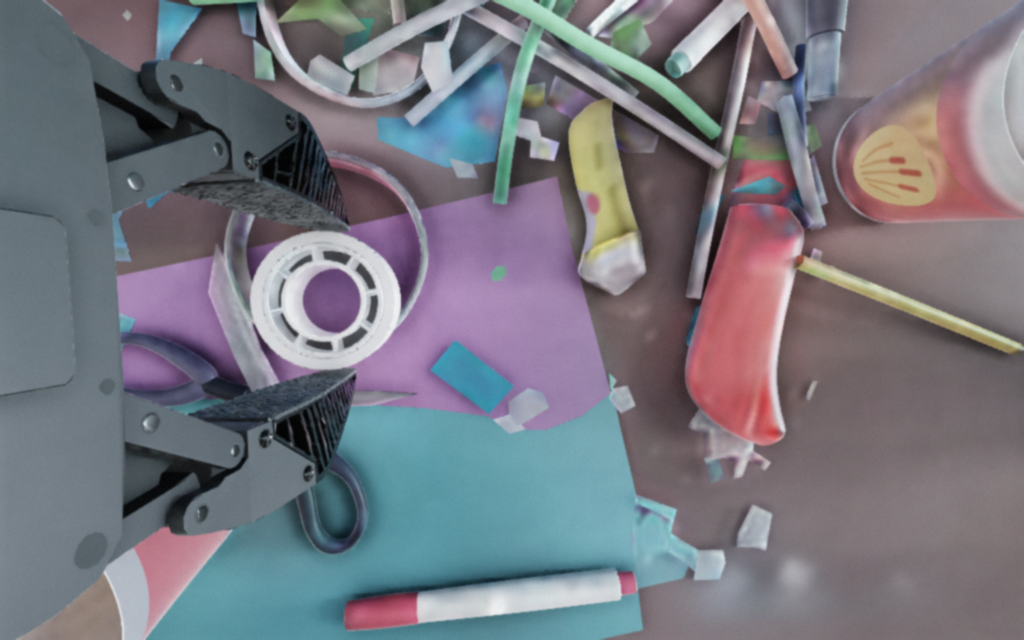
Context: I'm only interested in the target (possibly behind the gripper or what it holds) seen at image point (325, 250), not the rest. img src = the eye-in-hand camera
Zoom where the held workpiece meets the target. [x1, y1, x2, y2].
[140, 110, 670, 640]
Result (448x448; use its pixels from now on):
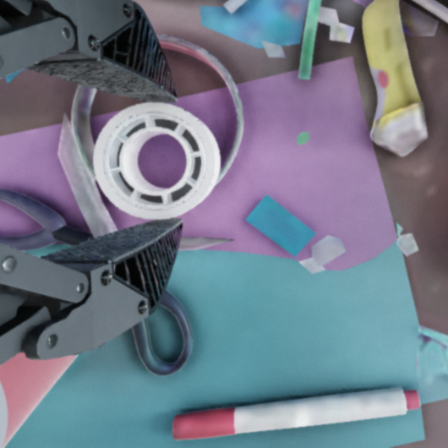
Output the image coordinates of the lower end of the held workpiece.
(166, 161)
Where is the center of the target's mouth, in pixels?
(156, 119)
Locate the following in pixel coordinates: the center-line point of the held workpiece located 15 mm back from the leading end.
(158, 161)
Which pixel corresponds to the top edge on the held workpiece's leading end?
(173, 108)
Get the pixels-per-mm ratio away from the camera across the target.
2.0
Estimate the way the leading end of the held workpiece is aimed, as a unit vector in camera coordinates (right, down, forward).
[-0.13, -0.04, 0.99]
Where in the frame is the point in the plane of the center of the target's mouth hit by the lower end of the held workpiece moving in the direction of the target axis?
(171, 161)
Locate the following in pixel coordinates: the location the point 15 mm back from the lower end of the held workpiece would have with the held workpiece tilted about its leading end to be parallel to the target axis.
(155, 161)
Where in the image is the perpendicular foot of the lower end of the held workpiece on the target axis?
(150, 117)
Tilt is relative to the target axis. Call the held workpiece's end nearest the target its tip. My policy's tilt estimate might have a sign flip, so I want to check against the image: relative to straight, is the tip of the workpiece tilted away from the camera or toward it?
The tip is tilted away from the camera.
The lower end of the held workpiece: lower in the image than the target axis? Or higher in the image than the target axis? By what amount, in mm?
Lower, 20.0 mm
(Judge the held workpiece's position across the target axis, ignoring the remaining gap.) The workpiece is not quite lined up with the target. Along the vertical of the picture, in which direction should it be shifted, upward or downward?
Upward
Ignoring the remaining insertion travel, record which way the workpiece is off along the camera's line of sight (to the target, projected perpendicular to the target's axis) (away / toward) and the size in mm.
Toward, 10.3 mm
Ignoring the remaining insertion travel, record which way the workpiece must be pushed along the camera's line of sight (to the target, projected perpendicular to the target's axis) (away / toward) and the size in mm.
Away, 10.3 mm
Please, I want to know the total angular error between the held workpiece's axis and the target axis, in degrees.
5 degrees
